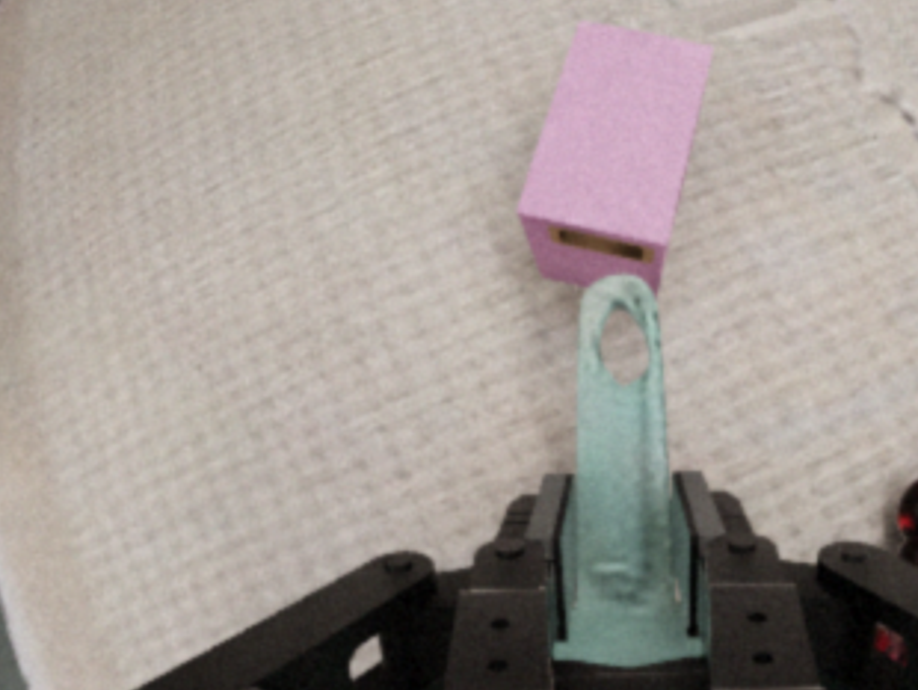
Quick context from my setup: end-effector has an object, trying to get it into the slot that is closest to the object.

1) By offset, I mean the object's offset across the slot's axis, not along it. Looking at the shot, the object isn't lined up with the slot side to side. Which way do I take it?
Left
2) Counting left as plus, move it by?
6.3 mm
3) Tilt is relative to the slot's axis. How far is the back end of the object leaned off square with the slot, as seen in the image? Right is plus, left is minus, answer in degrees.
14.6°
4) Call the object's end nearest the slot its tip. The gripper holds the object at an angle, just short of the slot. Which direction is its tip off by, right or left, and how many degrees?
Left, 14.6 degrees
